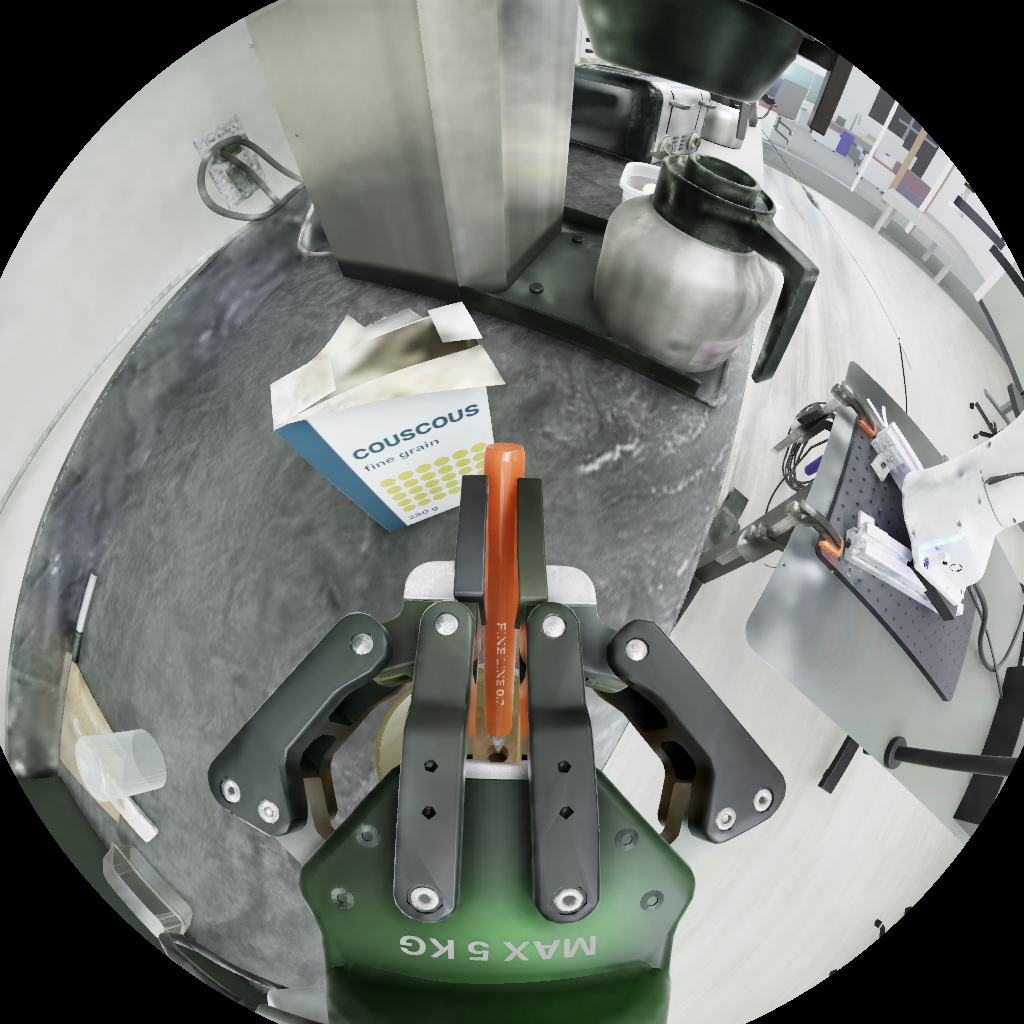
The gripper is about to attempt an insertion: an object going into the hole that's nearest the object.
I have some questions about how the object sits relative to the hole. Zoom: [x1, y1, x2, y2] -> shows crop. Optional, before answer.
[470, 710, 570, 810]
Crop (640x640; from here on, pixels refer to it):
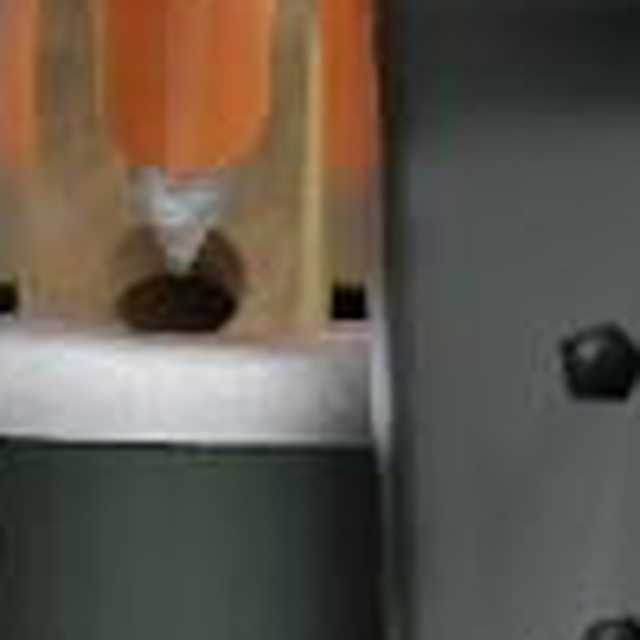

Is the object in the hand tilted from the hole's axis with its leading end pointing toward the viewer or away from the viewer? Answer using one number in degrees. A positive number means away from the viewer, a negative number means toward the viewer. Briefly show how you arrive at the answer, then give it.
If it were straight, the object would be seen about 23° from end-on
It's seen about 32° from end-on
Its back end leans 32 - 23 = 9° away from the viewer, so its leading end points toward the viewer
Final answer: -9

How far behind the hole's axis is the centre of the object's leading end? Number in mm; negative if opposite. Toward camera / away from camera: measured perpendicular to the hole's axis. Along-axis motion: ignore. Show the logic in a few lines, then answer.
Leading end at [179, 269], hole at [175, 279]
Gap along the axis ≈ 15.0 mm
Pushed straight in, it lands at [179, 336]
Its miss has a component of 56.8 px toward the viewer
Scale that way ≈ 10.49 px/mm
Offset = 56.8 / 10.49 = 5.4 mm
Final answer: -5.4
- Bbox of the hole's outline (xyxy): [103, 218, 247, 342]
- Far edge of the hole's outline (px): [175, 217]
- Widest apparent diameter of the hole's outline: 145 px
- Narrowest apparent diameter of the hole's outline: 124 px
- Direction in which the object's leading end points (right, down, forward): [-0.03, 0.93, 0.38]
